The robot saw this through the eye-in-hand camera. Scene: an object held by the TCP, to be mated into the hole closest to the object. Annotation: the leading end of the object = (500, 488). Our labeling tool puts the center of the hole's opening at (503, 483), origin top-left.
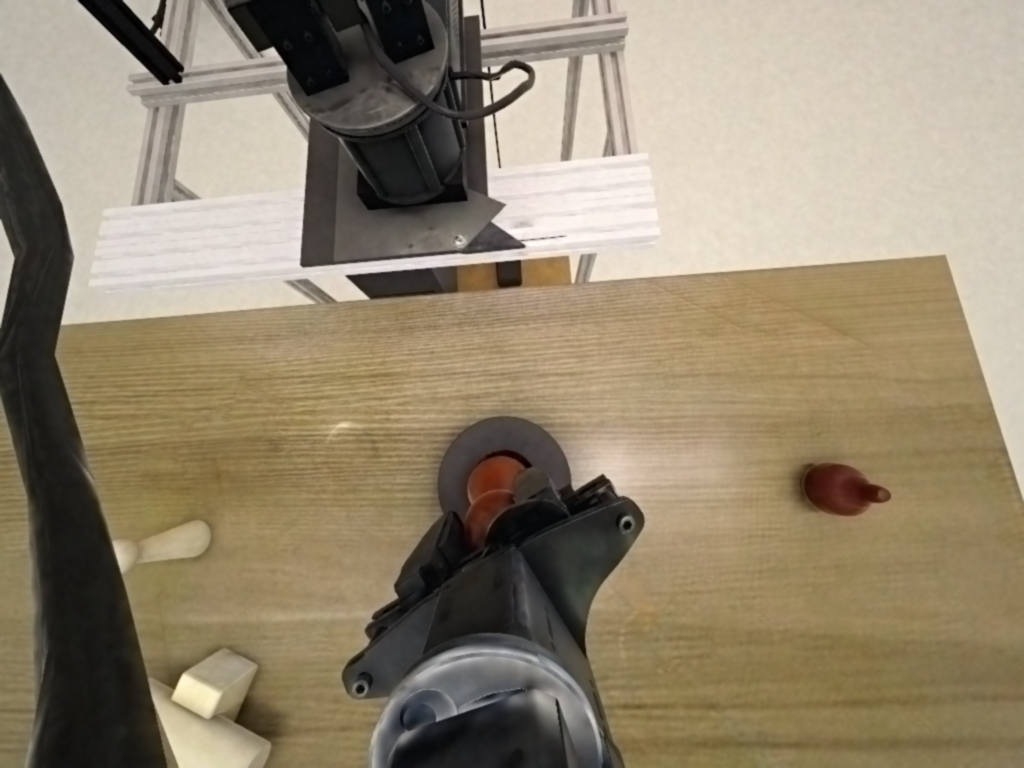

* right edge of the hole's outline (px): (536, 483)
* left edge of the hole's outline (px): (471, 483)
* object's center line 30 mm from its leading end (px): (500, 505)

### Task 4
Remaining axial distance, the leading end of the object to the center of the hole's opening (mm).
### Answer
Hard to tell when looking along the axis: about 8 to 33 mm. A side view would settle it.
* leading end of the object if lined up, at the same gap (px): (501, 485)
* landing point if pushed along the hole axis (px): (502, 486)
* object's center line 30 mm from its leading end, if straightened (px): (494, 493)

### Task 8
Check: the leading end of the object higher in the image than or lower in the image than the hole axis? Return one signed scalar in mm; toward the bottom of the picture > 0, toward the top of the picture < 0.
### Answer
1.8

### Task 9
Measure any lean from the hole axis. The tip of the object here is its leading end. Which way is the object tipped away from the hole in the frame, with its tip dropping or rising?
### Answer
rising

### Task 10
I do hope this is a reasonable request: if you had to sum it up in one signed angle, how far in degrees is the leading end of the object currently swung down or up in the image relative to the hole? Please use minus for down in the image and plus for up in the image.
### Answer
+12°

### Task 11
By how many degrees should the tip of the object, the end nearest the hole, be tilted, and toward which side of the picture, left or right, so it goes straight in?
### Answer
6° to the right

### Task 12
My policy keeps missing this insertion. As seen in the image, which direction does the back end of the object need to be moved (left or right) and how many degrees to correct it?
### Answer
Left, 6 degrees
